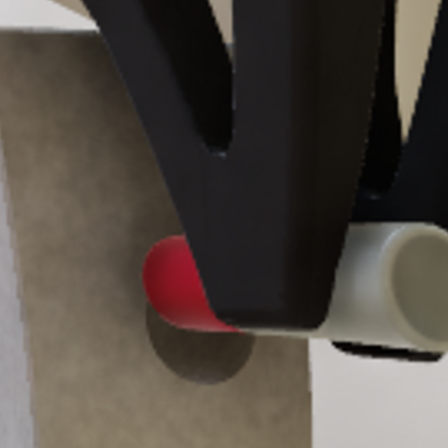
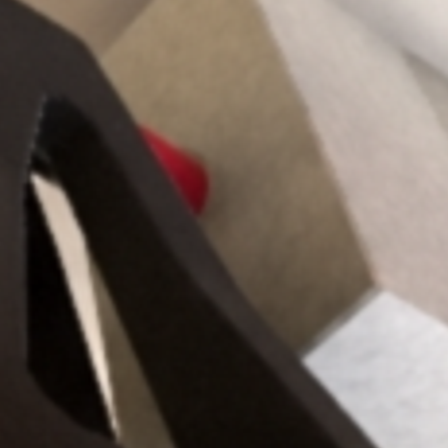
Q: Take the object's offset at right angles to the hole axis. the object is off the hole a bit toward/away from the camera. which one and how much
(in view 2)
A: toward, 5.3 mm
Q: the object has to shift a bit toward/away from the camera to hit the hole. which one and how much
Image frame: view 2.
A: away, 5.3 mm
